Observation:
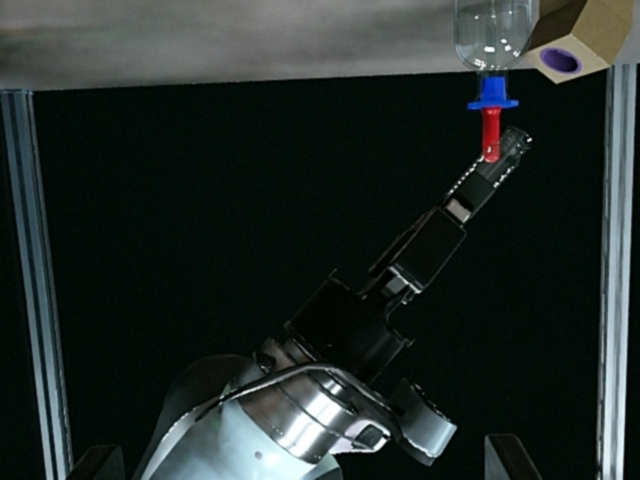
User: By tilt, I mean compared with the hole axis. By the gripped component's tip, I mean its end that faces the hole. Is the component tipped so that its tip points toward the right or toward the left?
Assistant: Its tip points toward the right.
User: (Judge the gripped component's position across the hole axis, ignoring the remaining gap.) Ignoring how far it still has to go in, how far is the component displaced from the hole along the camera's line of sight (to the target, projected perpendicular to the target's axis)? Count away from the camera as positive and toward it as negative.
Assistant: -8.1 mm
